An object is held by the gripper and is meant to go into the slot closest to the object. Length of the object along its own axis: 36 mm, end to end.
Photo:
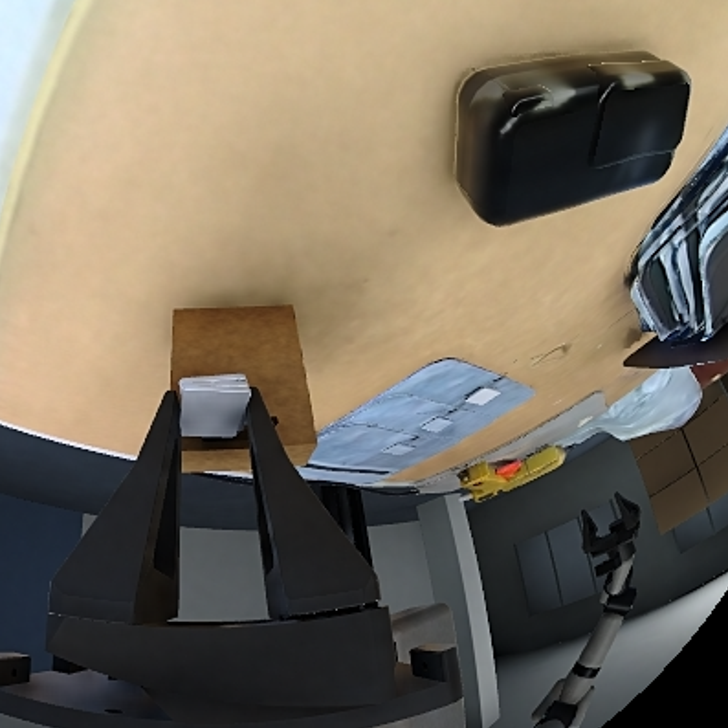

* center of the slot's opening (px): [240, 429]
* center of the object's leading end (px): [214, 430]
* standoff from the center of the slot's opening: 0.1 mm
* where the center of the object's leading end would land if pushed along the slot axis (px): [214, 430]
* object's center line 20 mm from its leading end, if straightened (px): [213, 408]
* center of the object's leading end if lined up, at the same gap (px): [240, 429]
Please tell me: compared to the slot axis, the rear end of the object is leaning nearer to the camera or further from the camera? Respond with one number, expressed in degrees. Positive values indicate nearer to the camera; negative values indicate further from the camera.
-3
